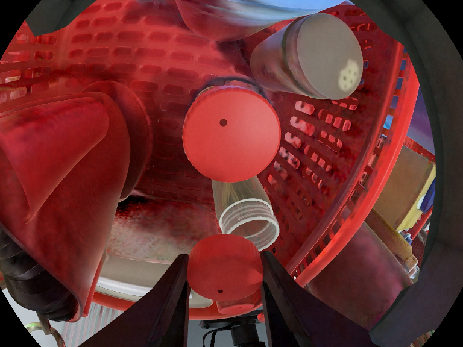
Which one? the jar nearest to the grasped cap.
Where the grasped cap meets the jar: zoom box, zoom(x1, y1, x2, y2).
zoom(130, 150, 320, 340)
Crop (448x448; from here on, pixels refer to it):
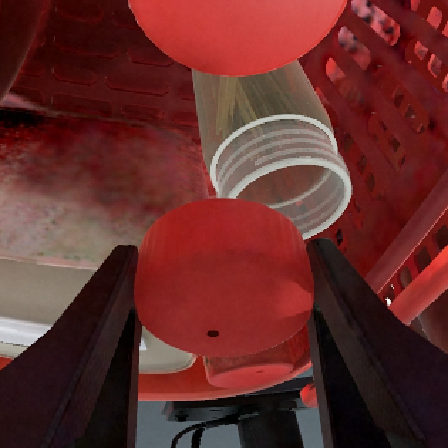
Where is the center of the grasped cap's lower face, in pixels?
x=223, y=263
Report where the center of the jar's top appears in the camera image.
x=289, y=208
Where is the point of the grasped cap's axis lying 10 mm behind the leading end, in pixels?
x=224, y=291
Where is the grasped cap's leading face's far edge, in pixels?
x=238, y=312
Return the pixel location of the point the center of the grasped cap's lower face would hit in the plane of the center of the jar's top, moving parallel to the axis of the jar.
x=219, y=239
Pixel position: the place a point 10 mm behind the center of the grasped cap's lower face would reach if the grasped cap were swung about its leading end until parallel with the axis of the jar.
x=228, y=296
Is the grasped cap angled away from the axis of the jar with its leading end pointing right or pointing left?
right
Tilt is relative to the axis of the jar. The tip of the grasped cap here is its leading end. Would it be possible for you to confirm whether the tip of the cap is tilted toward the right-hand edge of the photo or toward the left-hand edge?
It is tilted toward the right-hand edge.
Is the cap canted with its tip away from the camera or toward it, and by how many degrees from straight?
Tip away from the camera, 14°
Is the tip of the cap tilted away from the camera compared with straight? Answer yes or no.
yes
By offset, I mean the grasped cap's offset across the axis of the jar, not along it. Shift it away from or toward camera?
Toward
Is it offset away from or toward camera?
Away
